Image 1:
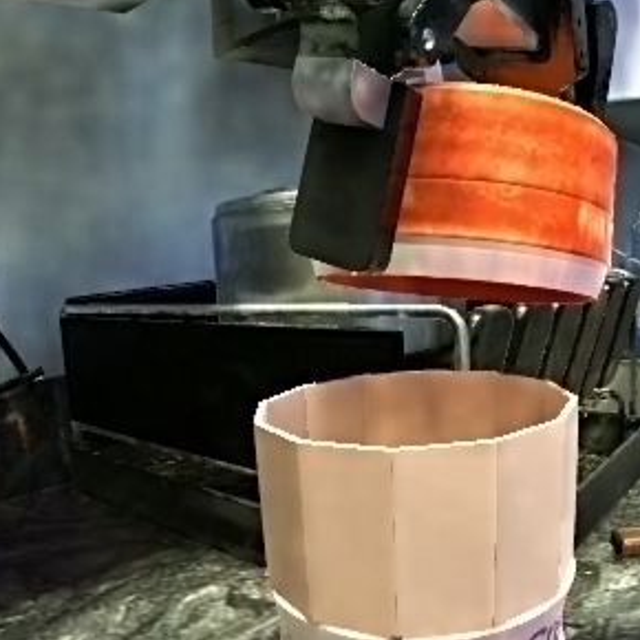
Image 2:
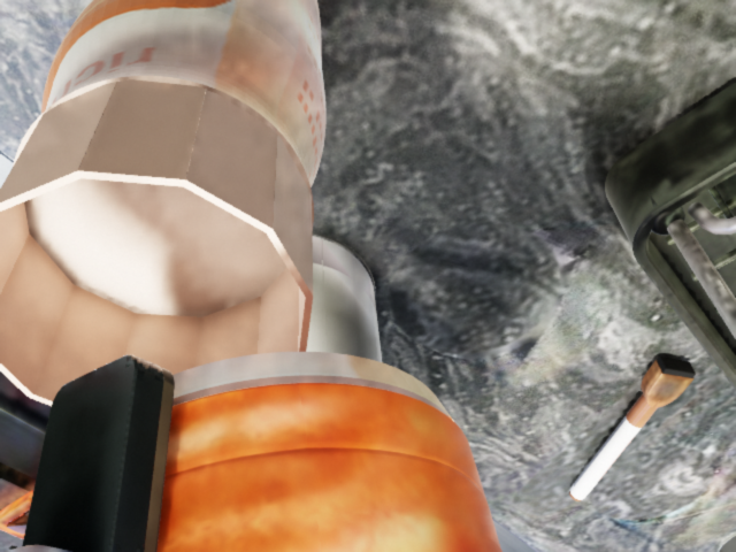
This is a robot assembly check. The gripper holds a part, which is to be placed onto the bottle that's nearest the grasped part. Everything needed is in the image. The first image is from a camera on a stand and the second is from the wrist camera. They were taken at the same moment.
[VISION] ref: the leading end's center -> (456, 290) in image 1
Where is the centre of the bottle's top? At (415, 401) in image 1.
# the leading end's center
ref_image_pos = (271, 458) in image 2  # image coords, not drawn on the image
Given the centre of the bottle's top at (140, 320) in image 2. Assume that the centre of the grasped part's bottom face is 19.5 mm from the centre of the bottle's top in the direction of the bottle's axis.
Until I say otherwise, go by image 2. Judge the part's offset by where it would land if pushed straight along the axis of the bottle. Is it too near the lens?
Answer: No
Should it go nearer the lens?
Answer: Yes
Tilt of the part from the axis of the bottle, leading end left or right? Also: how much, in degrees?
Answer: left, 7.6°
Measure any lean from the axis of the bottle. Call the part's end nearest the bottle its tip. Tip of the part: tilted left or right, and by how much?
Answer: Left by 7.6°
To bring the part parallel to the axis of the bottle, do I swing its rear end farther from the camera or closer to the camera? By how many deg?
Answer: closer, 8.1°
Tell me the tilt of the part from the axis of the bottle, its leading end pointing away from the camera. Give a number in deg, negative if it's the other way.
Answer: -8.1
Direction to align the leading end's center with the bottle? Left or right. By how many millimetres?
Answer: left, 27 mm
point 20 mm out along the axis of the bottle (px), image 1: (411, 301)
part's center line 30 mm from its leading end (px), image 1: (463, 165)
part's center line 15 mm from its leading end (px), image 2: (278, 537)
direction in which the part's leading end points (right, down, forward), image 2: [-0.16, -0.74, 0.65]
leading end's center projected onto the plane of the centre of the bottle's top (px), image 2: (274, 380)
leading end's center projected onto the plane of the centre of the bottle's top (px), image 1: (459, 372)
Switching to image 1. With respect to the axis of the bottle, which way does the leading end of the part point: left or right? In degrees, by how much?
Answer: left, 7.3°
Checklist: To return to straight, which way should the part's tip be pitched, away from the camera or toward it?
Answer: The tip should be pitched 8.4° away from the camera.
